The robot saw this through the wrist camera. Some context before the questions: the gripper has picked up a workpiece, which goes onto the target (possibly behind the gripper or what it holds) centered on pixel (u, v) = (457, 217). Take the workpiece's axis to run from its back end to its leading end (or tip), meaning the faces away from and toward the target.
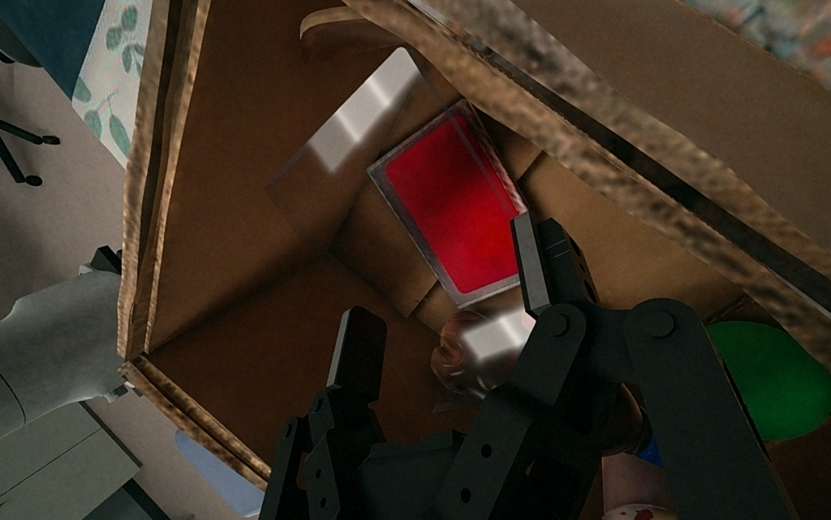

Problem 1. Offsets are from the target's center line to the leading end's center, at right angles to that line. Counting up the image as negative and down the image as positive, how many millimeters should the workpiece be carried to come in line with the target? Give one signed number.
+7.9 mm

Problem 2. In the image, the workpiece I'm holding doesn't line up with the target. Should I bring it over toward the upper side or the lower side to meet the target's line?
lower

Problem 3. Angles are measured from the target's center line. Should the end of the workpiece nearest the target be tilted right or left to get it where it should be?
left

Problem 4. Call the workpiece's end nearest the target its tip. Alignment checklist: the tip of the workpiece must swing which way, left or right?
left

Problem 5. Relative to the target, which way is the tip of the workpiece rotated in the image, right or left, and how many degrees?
Right, 4 degrees

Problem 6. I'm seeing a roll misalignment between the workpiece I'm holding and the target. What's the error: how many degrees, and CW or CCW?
2° CCW

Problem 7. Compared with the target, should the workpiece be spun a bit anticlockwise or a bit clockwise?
clockwise

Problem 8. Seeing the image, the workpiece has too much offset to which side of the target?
The right

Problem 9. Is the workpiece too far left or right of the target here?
right
